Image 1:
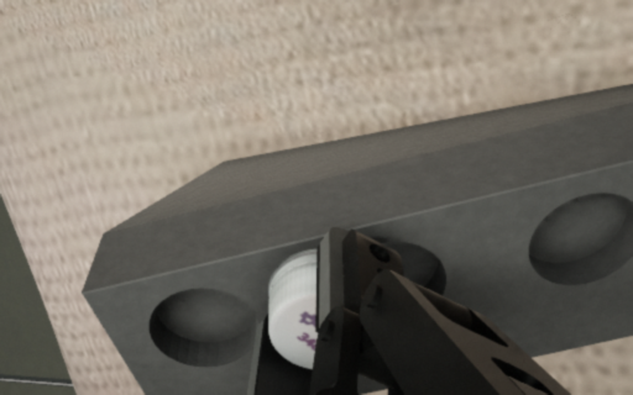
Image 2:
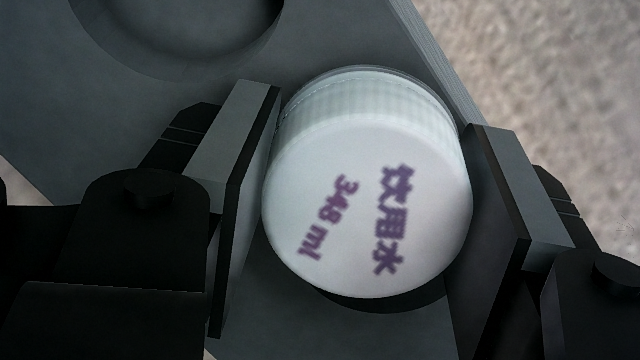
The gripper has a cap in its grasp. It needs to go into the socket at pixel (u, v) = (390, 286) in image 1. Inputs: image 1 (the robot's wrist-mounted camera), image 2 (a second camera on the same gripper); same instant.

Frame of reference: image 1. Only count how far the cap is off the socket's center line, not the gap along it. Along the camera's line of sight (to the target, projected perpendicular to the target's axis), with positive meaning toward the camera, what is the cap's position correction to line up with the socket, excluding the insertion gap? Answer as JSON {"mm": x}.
{"mm": -6.8}
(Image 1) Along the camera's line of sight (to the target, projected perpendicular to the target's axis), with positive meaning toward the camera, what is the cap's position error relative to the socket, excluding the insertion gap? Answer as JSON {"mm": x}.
{"mm": 6.8}
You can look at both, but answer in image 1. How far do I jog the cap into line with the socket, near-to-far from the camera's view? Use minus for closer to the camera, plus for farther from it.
+6.8 mm
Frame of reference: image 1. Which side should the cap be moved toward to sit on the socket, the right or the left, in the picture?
right
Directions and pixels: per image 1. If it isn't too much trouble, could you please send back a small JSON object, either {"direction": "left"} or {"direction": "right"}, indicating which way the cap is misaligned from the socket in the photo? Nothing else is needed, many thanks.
{"direction": "left"}
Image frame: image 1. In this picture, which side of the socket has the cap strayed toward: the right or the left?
It has strayed toward the left.
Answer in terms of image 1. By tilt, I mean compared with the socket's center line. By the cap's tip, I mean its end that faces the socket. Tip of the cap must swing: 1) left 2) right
1
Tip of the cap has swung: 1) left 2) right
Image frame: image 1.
2
